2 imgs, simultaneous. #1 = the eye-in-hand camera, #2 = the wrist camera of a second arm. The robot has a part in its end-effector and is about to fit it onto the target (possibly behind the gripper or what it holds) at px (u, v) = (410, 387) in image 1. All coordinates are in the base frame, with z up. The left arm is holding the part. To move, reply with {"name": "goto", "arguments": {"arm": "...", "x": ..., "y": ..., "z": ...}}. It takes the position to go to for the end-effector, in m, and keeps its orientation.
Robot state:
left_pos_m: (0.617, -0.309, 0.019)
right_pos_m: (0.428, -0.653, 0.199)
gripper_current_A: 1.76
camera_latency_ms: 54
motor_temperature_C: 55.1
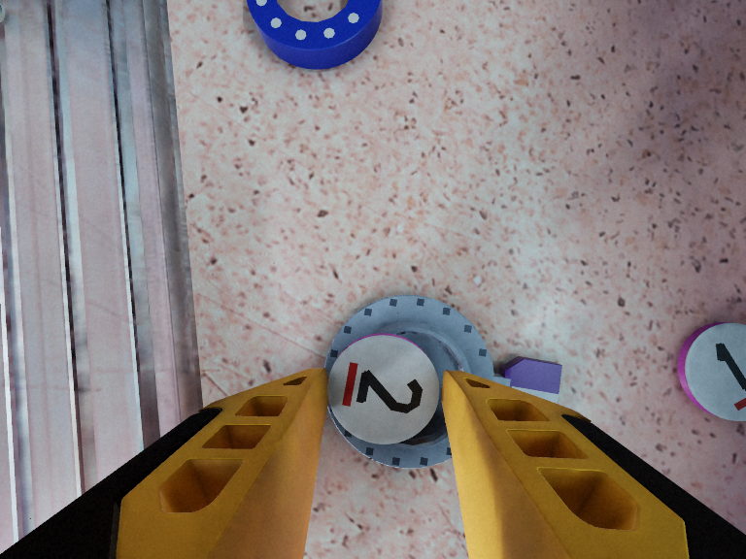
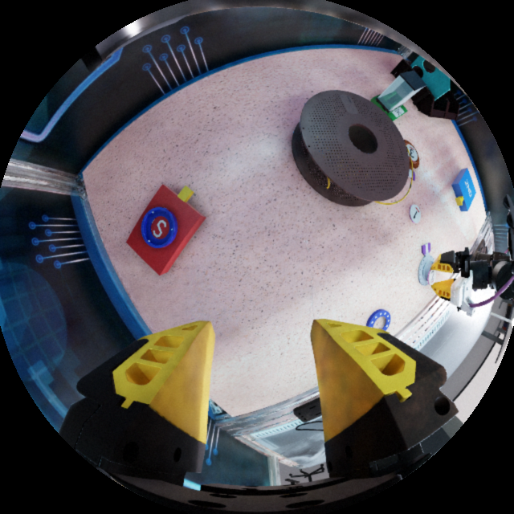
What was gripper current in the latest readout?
1.76 A

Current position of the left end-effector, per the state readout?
(0.617, -0.309, 0.019)

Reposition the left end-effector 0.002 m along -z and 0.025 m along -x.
{"name": "goto", "arguments": {"arm": "left", "x": 0.592, "y": -0.309, "z": 0.017}}
